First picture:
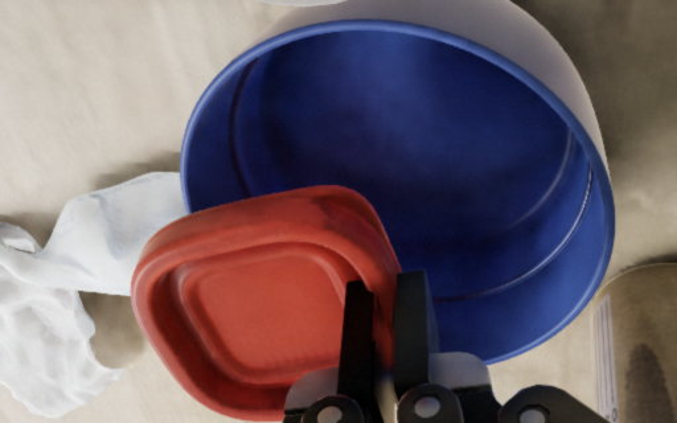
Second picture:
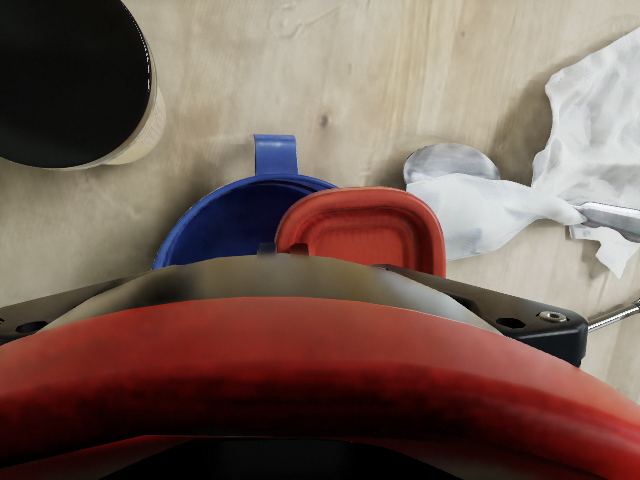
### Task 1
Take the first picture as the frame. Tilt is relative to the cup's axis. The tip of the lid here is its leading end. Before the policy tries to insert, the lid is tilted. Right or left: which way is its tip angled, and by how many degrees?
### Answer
Left, 9 degrees
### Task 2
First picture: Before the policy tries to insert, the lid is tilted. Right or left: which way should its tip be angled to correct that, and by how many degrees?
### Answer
Right, 9 degrees
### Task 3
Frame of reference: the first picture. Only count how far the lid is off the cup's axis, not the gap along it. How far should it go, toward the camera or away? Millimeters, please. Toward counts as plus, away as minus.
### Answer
+26 mm
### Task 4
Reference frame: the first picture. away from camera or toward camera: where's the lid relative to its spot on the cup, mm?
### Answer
away from camera, 26 mm
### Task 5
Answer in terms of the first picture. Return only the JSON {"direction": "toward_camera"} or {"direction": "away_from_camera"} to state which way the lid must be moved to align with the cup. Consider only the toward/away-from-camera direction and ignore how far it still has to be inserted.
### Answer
{"direction": "toward_camera"}
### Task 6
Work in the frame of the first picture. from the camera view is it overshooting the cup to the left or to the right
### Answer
to the left
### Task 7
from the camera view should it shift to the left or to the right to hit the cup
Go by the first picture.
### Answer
to the right
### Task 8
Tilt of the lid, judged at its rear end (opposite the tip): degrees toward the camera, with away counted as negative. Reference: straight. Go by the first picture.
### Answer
7°
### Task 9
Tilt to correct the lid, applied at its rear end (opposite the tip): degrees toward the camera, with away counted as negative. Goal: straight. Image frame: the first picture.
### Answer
-7°
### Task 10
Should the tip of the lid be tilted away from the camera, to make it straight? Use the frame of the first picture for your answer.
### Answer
No
